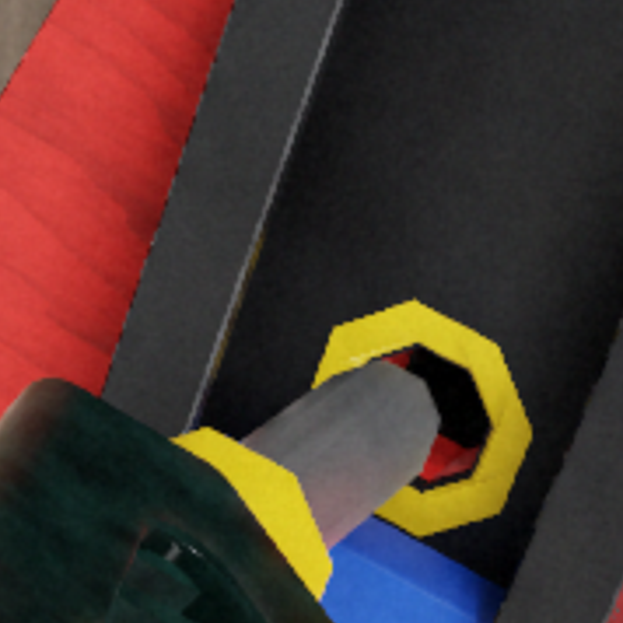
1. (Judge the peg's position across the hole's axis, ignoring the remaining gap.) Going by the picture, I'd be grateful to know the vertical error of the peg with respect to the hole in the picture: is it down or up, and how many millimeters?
Up, 4.1 mm
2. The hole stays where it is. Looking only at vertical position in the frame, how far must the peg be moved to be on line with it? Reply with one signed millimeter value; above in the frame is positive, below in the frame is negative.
-4.1 mm
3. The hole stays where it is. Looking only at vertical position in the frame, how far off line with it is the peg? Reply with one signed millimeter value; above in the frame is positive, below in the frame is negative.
+4.1 mm
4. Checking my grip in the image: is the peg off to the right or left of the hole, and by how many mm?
Right, 2.3 mm
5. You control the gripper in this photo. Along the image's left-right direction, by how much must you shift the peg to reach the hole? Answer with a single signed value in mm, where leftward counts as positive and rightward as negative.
+2.3 mm
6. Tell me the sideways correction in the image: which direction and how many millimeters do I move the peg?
Left, 2.3 mm
